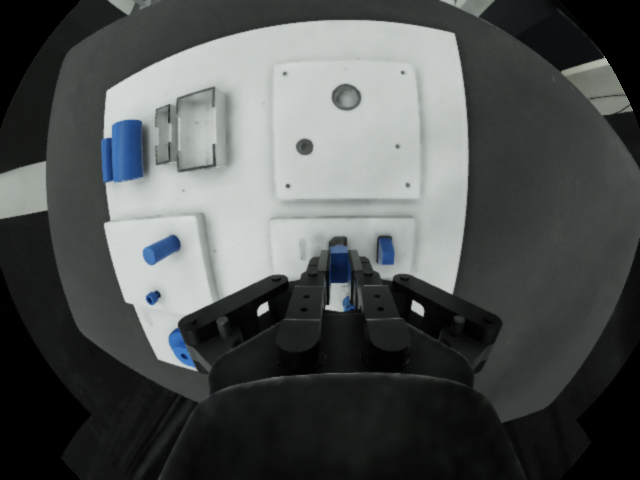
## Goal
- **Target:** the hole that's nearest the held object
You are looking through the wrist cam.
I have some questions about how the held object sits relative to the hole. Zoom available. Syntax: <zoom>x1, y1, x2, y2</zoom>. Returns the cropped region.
<zoom>300, 210, 400, 310</zoom>
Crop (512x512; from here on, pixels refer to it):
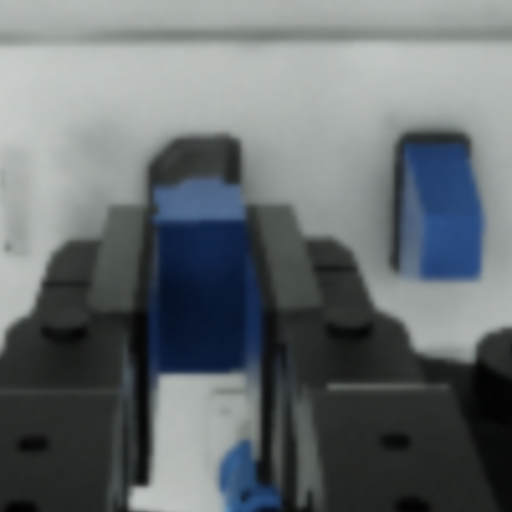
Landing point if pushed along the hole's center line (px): [197, 222]

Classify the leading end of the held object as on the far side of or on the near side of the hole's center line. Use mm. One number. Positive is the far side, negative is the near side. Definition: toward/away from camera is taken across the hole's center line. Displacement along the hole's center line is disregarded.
2.4
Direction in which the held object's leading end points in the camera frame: [0.06, -0.23, 0.97]

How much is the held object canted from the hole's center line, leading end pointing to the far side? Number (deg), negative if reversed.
3
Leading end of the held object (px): [197, 234]
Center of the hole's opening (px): [194, 207]
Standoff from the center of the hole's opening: 5.4 mm
